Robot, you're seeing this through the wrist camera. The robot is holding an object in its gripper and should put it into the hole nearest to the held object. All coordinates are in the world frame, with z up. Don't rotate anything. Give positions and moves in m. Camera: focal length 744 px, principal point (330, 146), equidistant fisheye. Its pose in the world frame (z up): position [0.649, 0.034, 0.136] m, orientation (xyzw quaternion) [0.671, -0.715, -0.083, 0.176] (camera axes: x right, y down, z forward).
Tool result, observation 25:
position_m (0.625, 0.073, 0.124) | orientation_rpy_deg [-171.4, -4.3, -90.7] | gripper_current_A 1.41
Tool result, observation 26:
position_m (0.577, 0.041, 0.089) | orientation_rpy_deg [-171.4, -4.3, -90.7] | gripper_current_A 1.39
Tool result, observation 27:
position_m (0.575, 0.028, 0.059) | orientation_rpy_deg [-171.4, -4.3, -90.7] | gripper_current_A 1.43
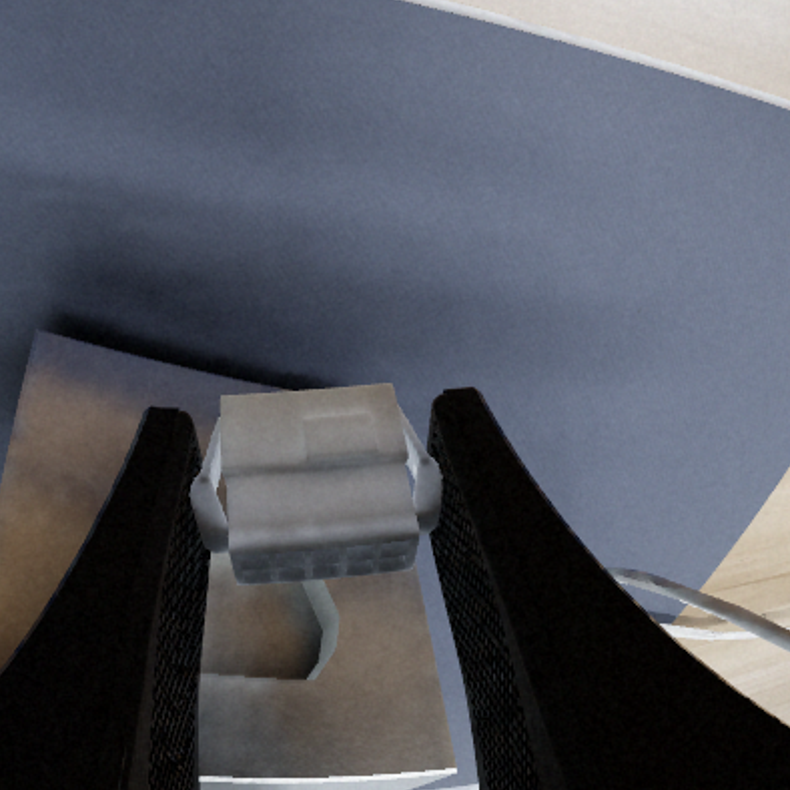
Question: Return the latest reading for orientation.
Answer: [-171.4, -4.3, -90.7]

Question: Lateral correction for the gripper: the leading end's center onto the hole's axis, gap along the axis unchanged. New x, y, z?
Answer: (0.575, 0.028, 0.059)

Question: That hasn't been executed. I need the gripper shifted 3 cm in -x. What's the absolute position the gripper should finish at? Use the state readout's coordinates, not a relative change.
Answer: (0.545, 0.028, 0.059)

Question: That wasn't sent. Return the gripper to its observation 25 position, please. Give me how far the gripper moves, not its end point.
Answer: (0.050, 0.045, 0.065)
